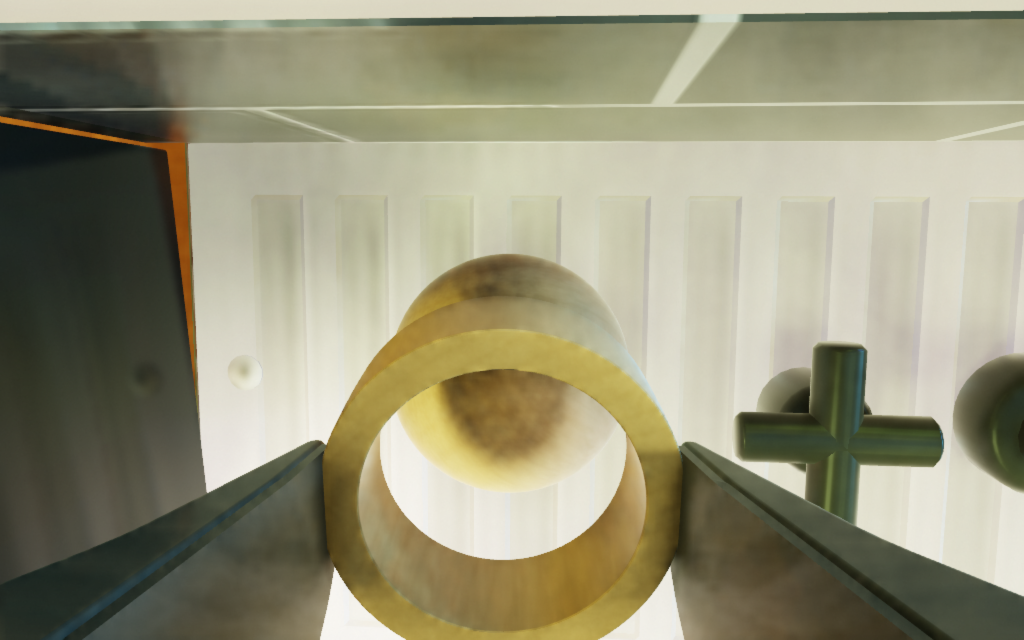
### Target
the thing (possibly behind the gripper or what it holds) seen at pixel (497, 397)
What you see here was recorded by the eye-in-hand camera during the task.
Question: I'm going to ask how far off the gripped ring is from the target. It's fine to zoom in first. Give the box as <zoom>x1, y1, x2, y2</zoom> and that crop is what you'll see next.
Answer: <zoom>340, 150, 830, 640</zoom>
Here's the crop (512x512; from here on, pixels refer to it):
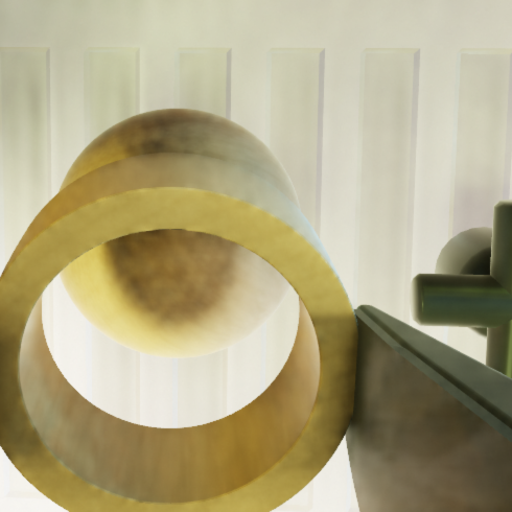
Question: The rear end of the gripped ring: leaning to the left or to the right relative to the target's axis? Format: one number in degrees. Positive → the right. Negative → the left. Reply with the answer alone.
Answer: 5
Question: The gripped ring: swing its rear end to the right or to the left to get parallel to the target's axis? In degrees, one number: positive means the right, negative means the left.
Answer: -5
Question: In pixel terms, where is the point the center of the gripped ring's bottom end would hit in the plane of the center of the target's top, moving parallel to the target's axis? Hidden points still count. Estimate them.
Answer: [180, 284]
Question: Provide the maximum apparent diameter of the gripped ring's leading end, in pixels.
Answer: 331
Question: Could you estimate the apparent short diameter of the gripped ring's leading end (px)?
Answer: 305
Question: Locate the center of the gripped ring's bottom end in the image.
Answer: [170, 313]
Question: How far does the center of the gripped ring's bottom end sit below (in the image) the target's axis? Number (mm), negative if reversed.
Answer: 3.7
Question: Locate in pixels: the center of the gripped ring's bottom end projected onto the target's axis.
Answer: [152, 283]
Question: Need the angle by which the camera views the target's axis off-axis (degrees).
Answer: 14
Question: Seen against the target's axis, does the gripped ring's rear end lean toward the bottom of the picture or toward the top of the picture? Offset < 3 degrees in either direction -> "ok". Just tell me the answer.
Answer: Down
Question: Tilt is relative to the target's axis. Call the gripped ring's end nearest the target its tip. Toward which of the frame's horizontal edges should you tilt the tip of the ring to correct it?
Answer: Toward the bottom edge
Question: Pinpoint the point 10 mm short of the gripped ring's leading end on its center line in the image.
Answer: [170, 349]
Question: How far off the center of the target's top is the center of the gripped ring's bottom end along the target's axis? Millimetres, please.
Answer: Hard to tell when looking along the axis: roughly 5 to 18 mm. A look from the side would help.
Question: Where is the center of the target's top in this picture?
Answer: [164, 258]
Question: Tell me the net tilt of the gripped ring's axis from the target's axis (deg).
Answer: 9
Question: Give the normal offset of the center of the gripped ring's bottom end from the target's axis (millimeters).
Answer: 4.4
